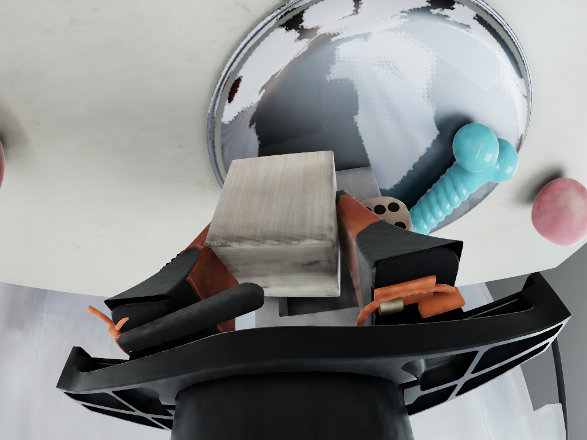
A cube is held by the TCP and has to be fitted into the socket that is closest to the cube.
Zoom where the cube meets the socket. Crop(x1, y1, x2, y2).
crop(130, 150, 400, 420)
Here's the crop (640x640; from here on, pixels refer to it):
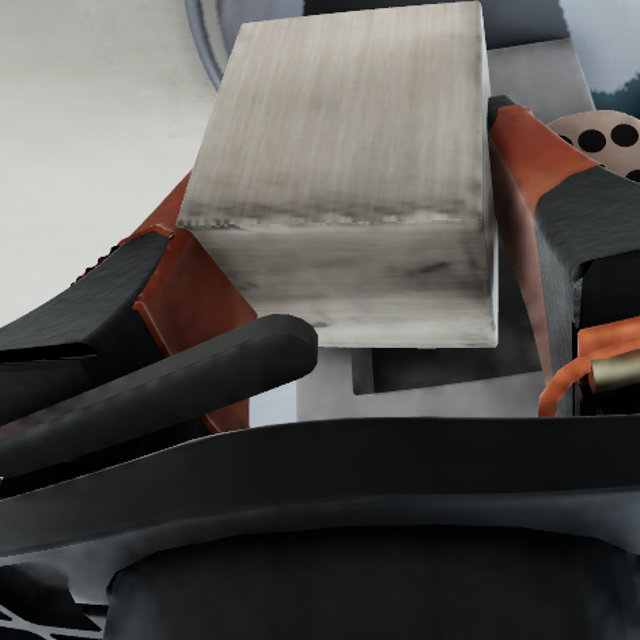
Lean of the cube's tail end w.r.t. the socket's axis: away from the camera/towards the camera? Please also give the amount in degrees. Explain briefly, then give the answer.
If it were straight, the cube would be seen about 30° from end-on
It's seen about 33° from end-on
Its tail end leans 33 - 30 = 3° away from the camera, so its leading end points towards the camera
So: 3° away
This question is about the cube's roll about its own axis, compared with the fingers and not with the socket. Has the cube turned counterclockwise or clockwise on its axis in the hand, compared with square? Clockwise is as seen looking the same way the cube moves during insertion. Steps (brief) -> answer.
Across its leading end, its midline runs from (288, 249) to (498, 245)
Square in the fingers, that would run from (286, 266) to (496, 227)
So it's rolled about 11° clockwise
So: Clockwise
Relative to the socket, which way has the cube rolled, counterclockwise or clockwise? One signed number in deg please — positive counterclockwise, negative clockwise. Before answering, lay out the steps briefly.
Across its leading end, its midline runs from (288, 249) to (498, 245)
Matched to the socket, that would run from (286, 262) to (496, 231)
So it's rolled about 8° clockwise
So: -8
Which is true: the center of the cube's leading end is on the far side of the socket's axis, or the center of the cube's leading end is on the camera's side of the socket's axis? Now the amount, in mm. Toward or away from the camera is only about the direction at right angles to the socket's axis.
8.3 mm to the far side
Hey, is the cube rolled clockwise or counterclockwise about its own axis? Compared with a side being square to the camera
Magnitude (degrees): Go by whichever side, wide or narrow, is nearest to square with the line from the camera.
21° clockwise
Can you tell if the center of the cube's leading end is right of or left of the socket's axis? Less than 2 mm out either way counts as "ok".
Left
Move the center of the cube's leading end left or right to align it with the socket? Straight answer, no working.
Right
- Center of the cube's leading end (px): (389, 247)
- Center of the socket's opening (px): (460, 270)
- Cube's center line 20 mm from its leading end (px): (371, 196)
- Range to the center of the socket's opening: 15.0 cm
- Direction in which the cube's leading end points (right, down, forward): [0.18, 0.61, 0.77]
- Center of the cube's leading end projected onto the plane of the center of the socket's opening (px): (393, 256)
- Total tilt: 3°
